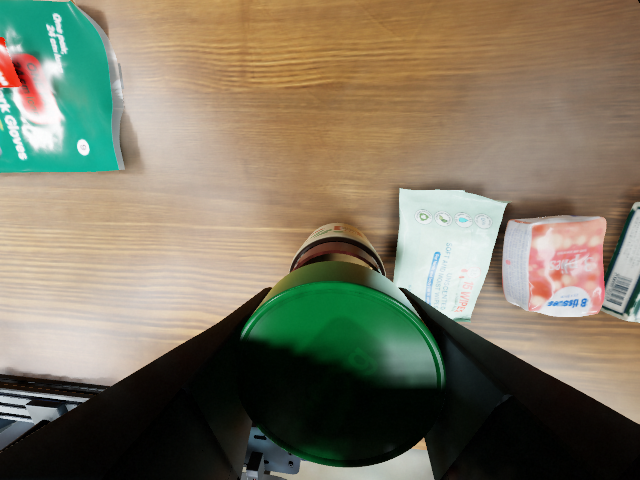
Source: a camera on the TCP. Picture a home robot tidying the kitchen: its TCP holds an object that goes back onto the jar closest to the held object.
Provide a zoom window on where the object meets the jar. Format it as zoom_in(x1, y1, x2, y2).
zoom_in(200, 190, 490, 480)
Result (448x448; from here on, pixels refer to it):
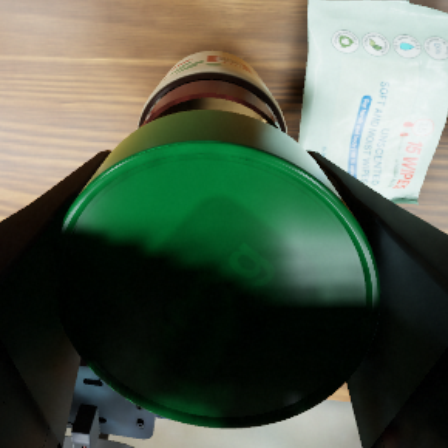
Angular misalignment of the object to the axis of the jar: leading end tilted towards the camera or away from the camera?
Away
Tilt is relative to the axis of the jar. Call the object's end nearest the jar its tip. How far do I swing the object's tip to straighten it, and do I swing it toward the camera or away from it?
4.2°, toward the camera
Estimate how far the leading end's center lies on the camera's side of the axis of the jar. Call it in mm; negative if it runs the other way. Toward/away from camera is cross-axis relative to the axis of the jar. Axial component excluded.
-0.2
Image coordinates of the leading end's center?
[208, 229]
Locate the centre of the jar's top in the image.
[208, 169]
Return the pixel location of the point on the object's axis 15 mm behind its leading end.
[207, 276]
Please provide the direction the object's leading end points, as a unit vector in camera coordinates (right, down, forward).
[0.10, -0.16, 0.98]
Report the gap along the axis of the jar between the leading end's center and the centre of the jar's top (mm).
29.5
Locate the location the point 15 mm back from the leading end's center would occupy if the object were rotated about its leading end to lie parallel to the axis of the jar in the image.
[206, 280]
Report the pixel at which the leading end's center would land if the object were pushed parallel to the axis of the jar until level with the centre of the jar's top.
[210, 170]
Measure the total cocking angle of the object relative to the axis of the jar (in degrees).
4.2
